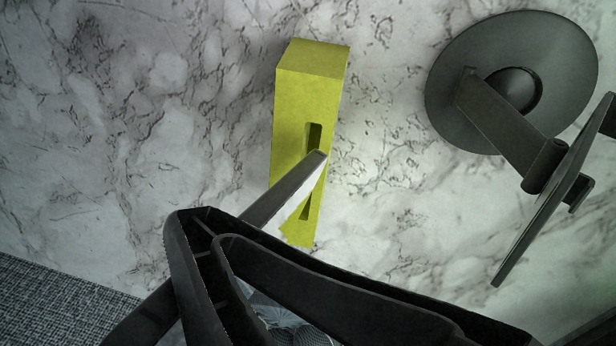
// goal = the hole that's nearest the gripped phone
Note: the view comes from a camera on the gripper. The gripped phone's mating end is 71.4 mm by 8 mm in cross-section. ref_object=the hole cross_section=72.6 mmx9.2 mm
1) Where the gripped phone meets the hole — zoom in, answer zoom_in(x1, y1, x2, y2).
zoom_in(60, 6, 400, 346)
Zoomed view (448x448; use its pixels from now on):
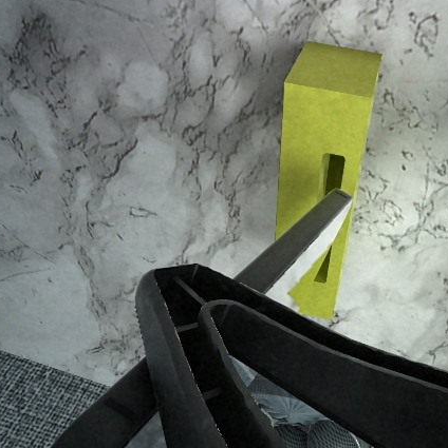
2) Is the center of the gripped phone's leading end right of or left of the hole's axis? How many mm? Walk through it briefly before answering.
Leading end at (313, 260), hole at (324, 224)
Gap along the axis ≈ 23.9 mm
Pushed straight in, it lands at (323, 223)
Its miss has a component of 1.2 px left
Scale that way ≈ 2.31 px/mm
Offset = 1.2 / 2.31 = 0.5 mm
Final answer: left, 0.5 mm
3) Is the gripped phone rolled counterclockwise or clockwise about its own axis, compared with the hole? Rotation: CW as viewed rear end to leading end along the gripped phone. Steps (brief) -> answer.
Across its leading end, its midline runs from (304, 256) to (321, 265)
Matched to the hole, that would run from (303, 258) to (322, 263)
So it's rolled about 14° clockwise
Final answer: clockwise
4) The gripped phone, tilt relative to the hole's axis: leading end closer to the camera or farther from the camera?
farther
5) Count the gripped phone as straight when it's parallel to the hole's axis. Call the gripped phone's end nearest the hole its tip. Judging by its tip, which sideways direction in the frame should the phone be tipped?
Left
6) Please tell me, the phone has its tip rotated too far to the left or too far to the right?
Too far to the right.
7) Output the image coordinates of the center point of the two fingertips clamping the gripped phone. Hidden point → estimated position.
(116, 429)
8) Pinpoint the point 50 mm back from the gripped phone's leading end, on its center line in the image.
(262, 320)
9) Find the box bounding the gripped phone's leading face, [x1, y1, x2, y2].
[277, 194, 352, 320]
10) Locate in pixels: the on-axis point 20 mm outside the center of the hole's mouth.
(315, 255)
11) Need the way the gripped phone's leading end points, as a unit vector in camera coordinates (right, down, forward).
[0.29, -0.30, 0.91]
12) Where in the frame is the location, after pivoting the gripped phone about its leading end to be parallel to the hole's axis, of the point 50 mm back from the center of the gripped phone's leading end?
(283, 365)
